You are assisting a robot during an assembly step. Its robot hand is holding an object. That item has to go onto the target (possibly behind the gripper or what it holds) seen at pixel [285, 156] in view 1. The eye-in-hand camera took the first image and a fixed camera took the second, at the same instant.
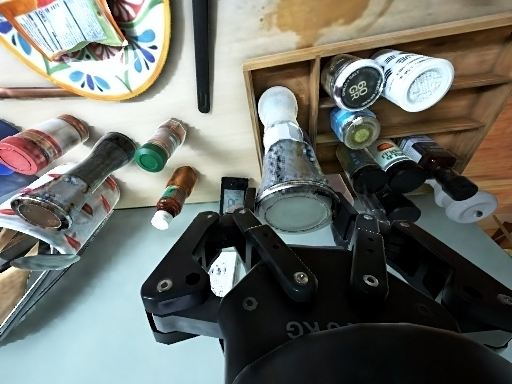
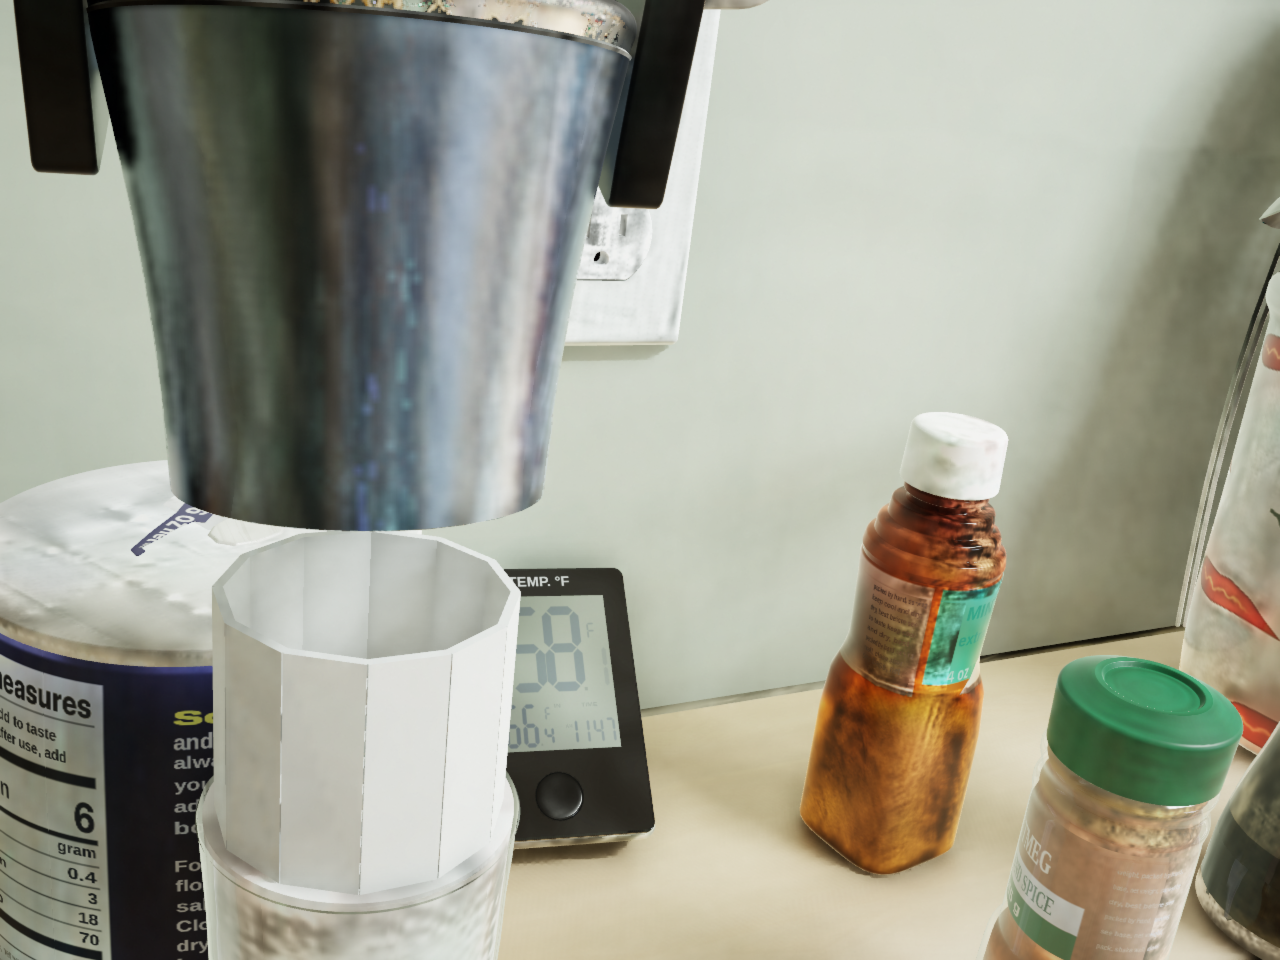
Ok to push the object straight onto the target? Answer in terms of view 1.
No. Swing the object's tail end 2° to the right and 9° nearer to the camera, pivoting on its leading end. Shift the object 3 mm to the left and 4 mm further from the camera. Then guide it straight on.
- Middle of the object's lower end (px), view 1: (289, 161)
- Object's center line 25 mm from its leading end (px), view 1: (291, 180)
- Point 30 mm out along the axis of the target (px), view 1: (288, 172)
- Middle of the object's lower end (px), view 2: (362, 484)
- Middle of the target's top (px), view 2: (370, 589)
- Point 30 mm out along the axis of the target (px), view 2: (377, 383)
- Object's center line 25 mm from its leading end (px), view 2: (365, 292)
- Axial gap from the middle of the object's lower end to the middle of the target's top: 17 mm
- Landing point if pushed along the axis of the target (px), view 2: (358, 604)
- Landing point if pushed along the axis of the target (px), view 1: (287, 152)
